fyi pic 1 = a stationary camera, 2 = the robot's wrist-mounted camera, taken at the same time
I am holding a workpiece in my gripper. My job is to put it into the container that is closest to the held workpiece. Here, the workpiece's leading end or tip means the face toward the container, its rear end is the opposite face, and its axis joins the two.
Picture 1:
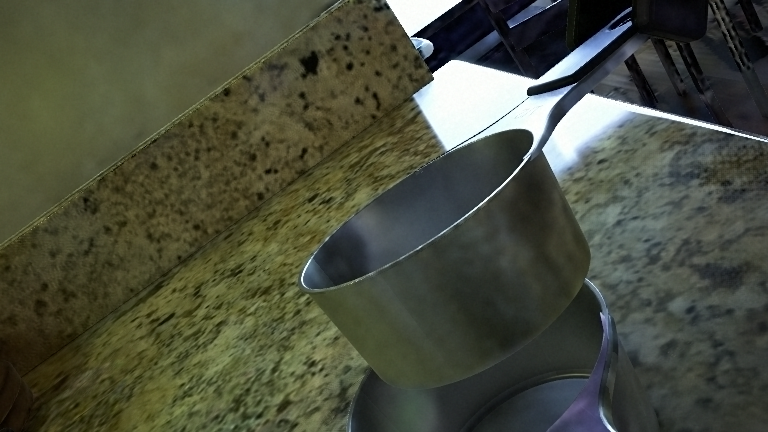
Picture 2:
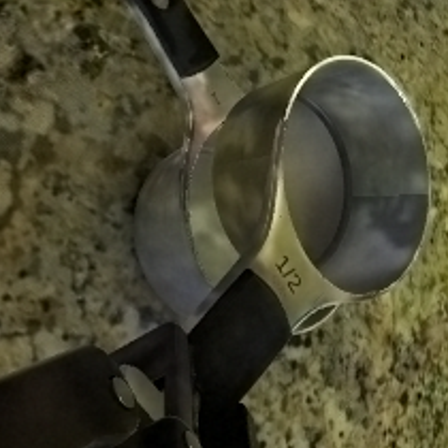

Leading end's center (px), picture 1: [482, 310]
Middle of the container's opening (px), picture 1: [468, 365]
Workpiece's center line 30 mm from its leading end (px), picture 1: [423, 219]
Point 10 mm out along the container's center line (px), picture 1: [451, 342]
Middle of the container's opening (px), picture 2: [282, 218]
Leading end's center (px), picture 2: [285, 182]
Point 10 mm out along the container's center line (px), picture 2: [300, 214]
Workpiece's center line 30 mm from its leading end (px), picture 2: [354, 177]
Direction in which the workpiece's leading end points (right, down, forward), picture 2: [-0.47, -0.11, 0.88]
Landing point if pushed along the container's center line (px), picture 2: [246, 194]
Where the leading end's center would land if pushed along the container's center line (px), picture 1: [520, 364]

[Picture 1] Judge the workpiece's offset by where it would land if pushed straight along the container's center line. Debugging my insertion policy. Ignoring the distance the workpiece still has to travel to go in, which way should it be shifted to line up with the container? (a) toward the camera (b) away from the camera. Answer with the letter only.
b

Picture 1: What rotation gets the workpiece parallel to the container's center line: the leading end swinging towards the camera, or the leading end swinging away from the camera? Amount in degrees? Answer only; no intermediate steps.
Away, 8°

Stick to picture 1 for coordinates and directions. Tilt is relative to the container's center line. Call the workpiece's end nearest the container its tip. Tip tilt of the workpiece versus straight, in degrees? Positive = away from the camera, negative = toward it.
-8°

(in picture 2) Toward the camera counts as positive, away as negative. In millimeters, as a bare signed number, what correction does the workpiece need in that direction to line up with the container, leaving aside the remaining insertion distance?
-14.2

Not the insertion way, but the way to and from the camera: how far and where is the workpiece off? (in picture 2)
14.2 mm too close to the camera
